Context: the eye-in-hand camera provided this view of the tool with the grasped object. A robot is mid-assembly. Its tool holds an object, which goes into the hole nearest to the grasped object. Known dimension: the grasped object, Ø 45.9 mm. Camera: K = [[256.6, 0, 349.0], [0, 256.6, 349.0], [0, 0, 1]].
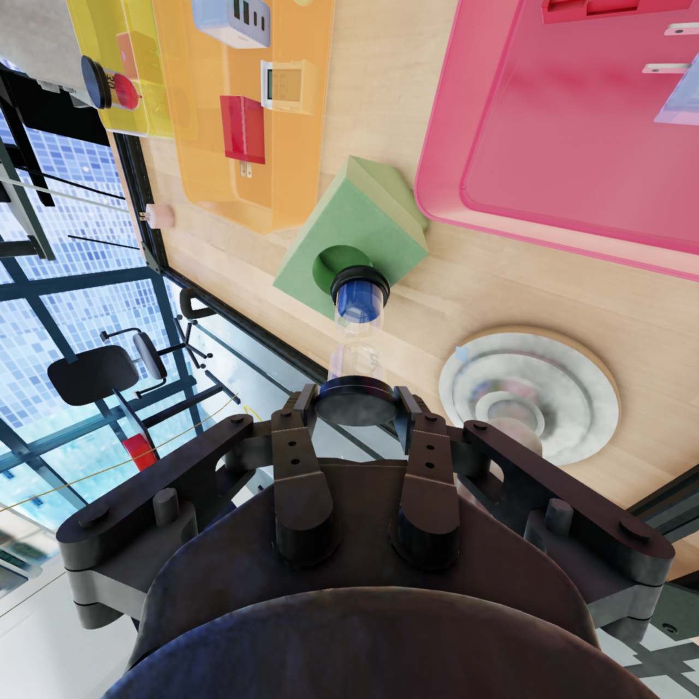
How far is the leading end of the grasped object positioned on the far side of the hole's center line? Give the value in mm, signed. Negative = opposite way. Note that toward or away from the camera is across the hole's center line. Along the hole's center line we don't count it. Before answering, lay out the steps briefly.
Leading end at (360, 289), hole at (342, 274)
Gap along the axis ≈ 8.5 mm
Pushed straight in, it lands at (360, 282)
Its miss has a component of 7.4 px to the far side
Scale that way ≈ 1.07 px/mm
Offset = 7.4 / 1.07 = 6.9 mm
So: 6.9

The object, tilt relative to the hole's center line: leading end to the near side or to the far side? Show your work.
If it were straight, the object would be seen about 37° from end-on
It's seen about 40° from end-on
Its rear end leans 40 - 37 = 3° to the far side, so its leading end points to the near side
So: Near side
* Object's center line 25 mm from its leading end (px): (359, 312)
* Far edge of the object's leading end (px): (358, 310)
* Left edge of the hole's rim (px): (312, 272)
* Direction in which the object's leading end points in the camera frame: [0.05, -0.81, 0.59]
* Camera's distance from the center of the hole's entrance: 20.9 cm
